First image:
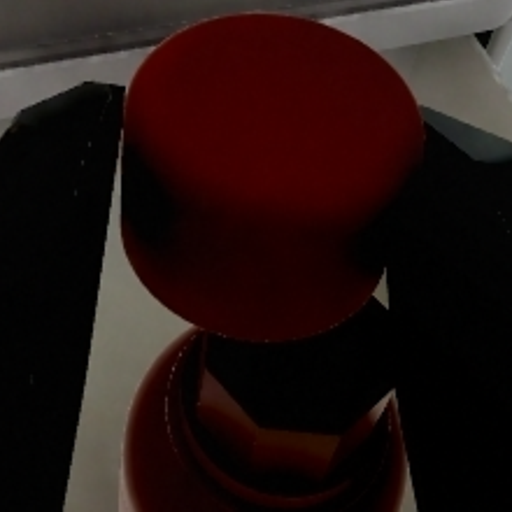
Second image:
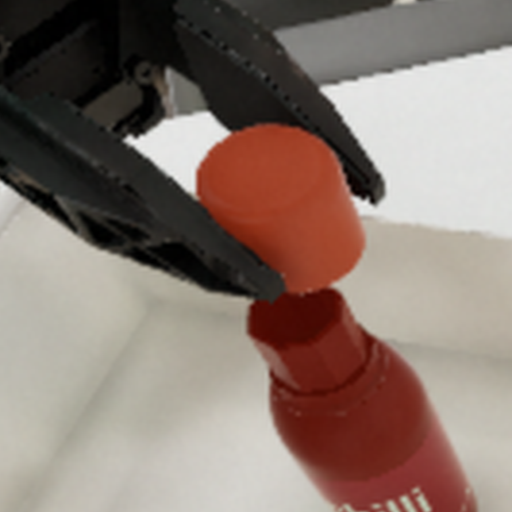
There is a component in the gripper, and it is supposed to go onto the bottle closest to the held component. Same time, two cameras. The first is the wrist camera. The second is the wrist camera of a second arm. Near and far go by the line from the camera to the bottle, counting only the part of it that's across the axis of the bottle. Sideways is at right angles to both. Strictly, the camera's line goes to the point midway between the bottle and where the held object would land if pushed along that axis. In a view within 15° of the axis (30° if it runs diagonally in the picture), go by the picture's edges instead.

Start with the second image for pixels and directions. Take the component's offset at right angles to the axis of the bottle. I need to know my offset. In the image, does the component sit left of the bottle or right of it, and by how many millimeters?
Right of it, 9.2 mm
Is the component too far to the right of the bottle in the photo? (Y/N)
Y
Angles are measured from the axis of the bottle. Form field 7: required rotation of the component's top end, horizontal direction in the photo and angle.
Left, 2.1°
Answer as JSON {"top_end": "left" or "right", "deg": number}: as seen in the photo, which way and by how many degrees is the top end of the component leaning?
{"top_end": "right", "deg": 2.1}
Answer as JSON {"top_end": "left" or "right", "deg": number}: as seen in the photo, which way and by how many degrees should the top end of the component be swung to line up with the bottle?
{"top_end": "left", "deg": 2.1}
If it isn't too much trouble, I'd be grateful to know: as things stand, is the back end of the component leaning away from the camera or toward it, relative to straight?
Toward
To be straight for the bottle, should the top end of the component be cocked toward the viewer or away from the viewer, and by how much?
Away from the viewer, 4.5°
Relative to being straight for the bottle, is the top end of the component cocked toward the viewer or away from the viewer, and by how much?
Toward the viewer, 4.5°
